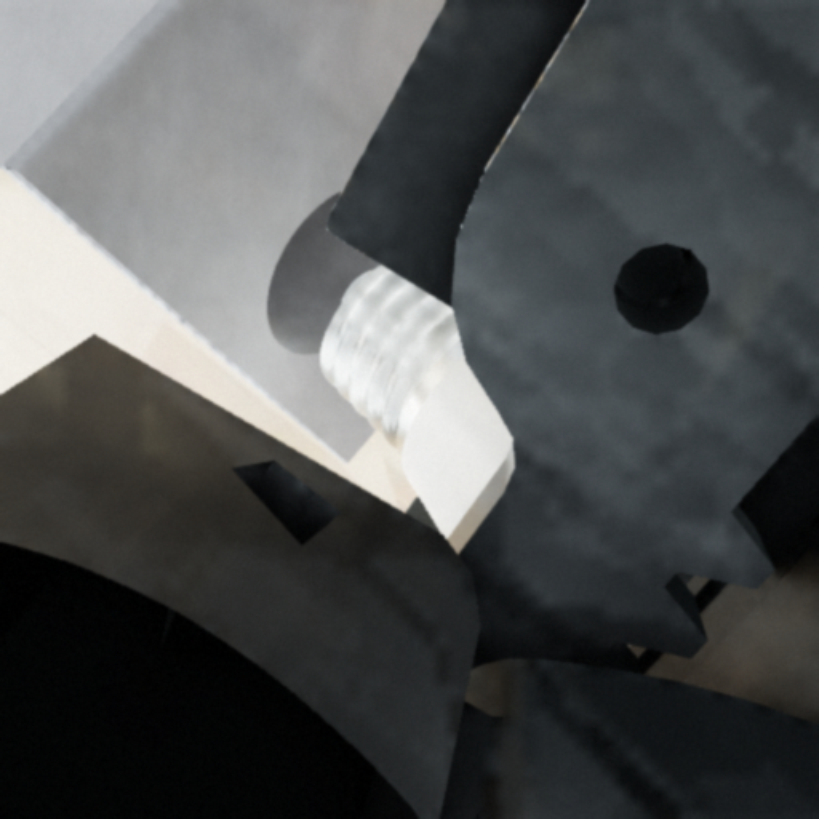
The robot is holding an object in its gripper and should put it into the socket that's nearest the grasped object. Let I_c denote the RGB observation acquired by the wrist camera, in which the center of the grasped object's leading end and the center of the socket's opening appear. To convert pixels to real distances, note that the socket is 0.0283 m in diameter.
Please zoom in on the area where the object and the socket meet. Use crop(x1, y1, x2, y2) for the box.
crop(160, 80, 540, 460)
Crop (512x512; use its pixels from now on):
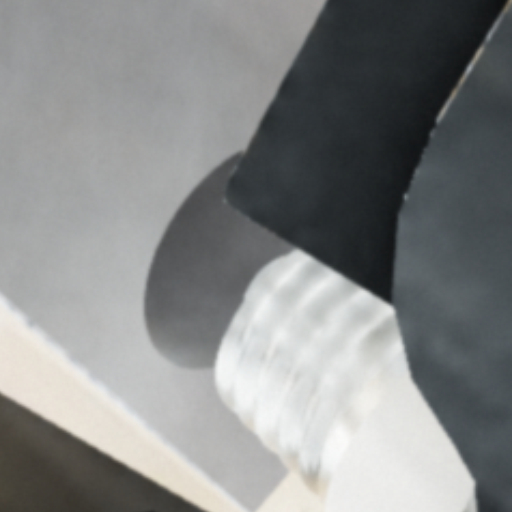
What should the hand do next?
Swing the object's back end 6.1° toward the top of the picture, pivoting on its leading end. Move the object 0.6 mm toward the top of the picture and 4.6 mm to the near side. Then push it straight in.
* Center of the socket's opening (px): (245, 259)
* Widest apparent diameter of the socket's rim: 257 px
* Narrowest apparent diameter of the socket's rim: 151 px
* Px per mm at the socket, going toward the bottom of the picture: 9.1
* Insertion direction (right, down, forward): [-0.71, -0.54, 0.45]
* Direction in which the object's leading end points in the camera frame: [-0.65, -0.63, 0.43]
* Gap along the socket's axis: 1.0 mm
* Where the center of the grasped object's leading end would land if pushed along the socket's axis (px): (261, 277)
